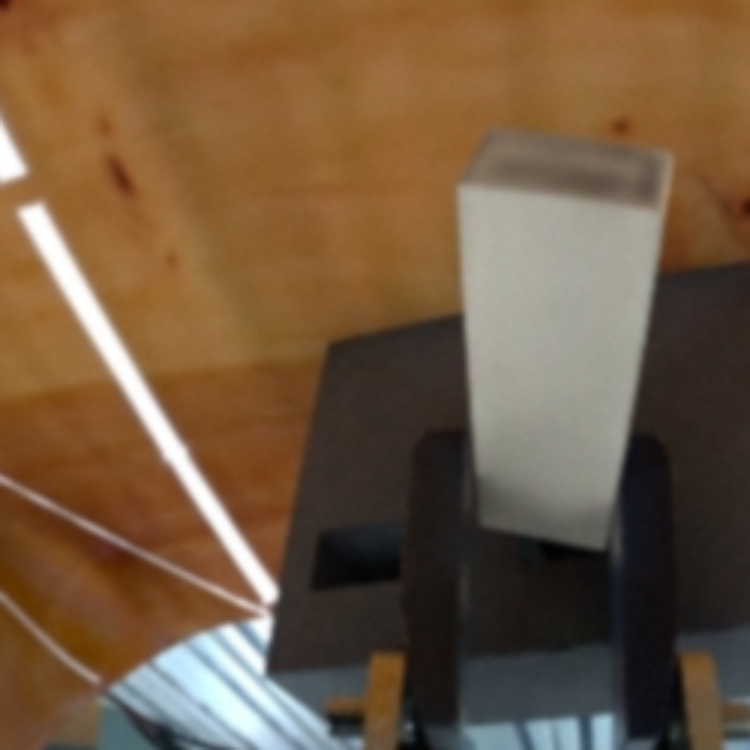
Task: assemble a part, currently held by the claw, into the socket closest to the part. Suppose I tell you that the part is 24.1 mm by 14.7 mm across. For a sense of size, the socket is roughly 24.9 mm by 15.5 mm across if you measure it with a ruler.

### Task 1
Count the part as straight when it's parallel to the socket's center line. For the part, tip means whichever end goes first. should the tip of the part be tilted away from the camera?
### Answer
no

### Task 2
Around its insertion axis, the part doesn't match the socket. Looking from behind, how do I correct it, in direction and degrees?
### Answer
Counter-clockwise by 13°

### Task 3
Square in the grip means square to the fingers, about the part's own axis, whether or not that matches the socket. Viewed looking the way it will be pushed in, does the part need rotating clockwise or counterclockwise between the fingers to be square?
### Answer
counterclockwise

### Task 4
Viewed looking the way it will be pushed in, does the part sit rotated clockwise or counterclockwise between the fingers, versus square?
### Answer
clockwise

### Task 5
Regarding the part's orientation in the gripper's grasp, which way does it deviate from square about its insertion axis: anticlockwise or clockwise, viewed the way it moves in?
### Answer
Clockwise

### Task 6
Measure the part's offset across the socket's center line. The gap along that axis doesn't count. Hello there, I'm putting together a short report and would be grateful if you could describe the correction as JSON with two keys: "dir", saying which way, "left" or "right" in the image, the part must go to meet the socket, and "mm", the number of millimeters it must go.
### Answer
{"dir": "right", "mm": 4}

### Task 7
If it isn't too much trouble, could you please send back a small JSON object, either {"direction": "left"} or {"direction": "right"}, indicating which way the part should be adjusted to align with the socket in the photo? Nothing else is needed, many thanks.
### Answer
{"direction": "right"}

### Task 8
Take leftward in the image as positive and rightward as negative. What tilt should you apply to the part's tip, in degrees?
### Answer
-14°

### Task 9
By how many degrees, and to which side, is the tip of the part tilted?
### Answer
14° to the left

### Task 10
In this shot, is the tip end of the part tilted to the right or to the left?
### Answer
It's tilted to the left.
